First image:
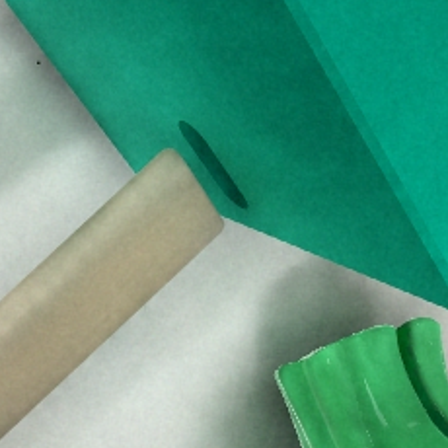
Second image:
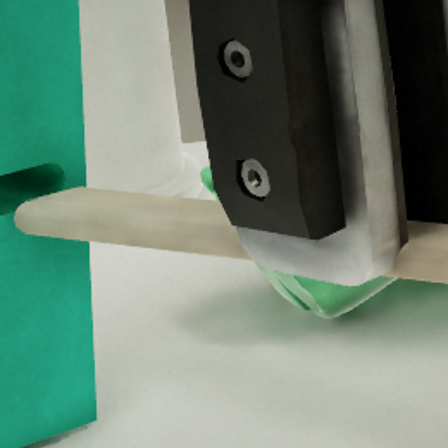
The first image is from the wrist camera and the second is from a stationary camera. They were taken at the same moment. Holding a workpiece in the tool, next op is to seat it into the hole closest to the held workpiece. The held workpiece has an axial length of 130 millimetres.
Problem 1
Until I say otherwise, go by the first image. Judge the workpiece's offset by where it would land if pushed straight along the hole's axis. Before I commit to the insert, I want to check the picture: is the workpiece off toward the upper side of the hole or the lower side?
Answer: It's off toward the lower side in the picture.
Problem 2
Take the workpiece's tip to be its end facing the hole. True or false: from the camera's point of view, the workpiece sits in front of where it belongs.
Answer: False
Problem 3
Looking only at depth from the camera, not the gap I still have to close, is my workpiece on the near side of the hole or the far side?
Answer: It's on the far side.
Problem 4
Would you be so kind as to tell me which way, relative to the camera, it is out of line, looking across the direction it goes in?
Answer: Away from the camera
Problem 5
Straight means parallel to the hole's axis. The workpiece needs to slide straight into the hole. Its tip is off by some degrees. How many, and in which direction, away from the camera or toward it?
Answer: 6 degrees, away from the camera.
